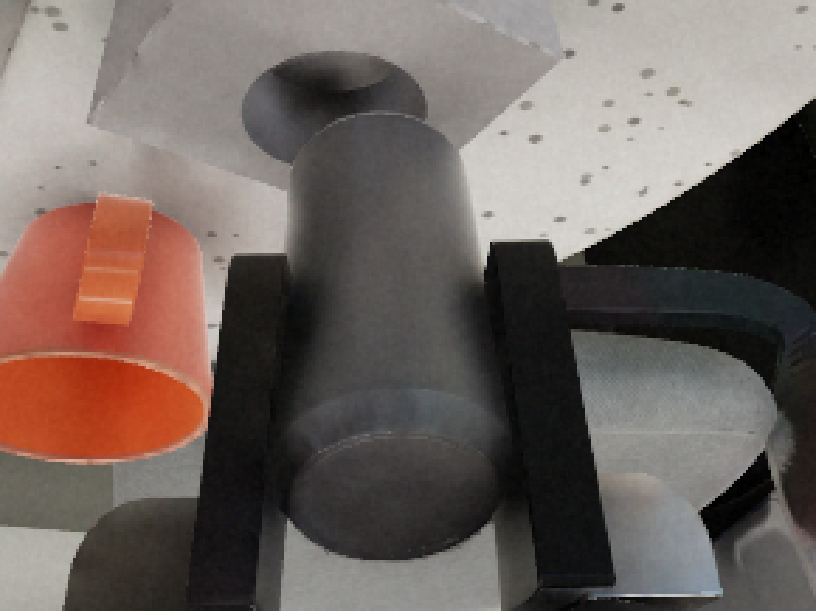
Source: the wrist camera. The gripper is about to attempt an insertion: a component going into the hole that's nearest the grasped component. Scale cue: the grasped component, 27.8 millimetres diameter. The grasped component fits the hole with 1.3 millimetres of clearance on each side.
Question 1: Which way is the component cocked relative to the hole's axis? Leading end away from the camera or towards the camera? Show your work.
If it were straight, the component would be seen about 54° from end-on
It's seen about 39° from end-on
Its back end leans 54 - 39 = 15° towards the camera, so its leading end points away from the camera
Answer: away

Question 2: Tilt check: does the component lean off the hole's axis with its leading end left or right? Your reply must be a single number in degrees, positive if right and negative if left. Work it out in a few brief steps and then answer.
Leading end at (377, 171)
50 mm back along its center line: (392, 462)
If it were straight, that would be at (395, 516)
The difference has a component of 3.3 px left
At about 8.76 px/mm, that's 3.3 / 8.76 = 0.4 mm
Its back end leans asin(0.4 / 50) = 0° that way
Answer: 0
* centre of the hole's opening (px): (334, 115)
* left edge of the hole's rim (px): (241, 118)
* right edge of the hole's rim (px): (427, 111)
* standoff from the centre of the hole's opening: 10.2 mm
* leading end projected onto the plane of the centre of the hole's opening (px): (374, 120)
